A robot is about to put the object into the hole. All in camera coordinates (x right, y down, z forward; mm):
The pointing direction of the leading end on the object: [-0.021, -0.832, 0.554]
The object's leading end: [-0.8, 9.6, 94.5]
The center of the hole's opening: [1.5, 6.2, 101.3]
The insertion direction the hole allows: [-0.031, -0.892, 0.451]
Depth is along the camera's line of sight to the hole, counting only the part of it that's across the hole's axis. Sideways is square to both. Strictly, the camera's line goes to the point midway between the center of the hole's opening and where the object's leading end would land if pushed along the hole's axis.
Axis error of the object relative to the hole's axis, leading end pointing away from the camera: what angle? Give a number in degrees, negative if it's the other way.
7

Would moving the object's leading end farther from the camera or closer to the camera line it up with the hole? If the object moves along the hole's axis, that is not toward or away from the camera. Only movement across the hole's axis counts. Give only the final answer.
Farther

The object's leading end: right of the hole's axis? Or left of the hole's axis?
Left

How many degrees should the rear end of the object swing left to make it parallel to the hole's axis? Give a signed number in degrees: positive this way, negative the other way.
0
